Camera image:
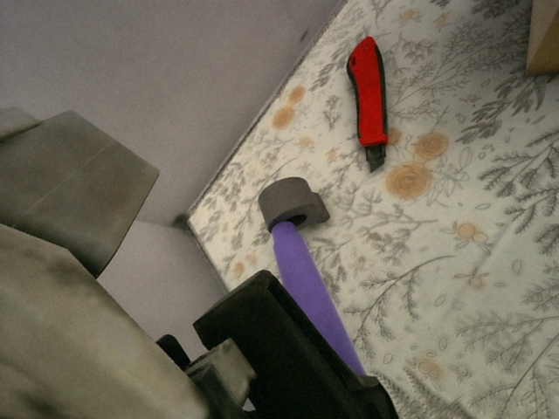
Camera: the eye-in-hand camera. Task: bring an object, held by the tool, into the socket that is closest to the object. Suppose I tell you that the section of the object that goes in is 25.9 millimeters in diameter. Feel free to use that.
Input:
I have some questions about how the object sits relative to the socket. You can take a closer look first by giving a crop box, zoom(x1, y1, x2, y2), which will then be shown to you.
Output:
zoom(200, 180, 340, 320)
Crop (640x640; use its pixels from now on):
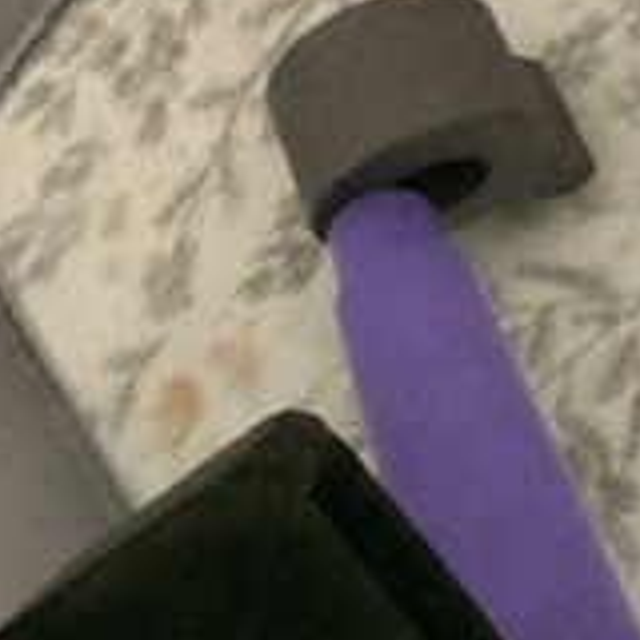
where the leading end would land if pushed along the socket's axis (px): [374, 209]
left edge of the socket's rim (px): [379, 211]
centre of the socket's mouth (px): [434, 190]
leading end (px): [381, 228]
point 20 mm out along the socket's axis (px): [467, 267]
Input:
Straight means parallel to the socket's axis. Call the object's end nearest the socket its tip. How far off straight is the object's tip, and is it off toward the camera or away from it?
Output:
20.3°, away from the camera
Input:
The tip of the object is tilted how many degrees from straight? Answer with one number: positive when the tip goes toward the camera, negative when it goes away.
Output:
-20.3°
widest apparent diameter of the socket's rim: 118 px
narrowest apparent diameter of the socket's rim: 48 px
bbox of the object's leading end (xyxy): [326, 186, 434, 267]
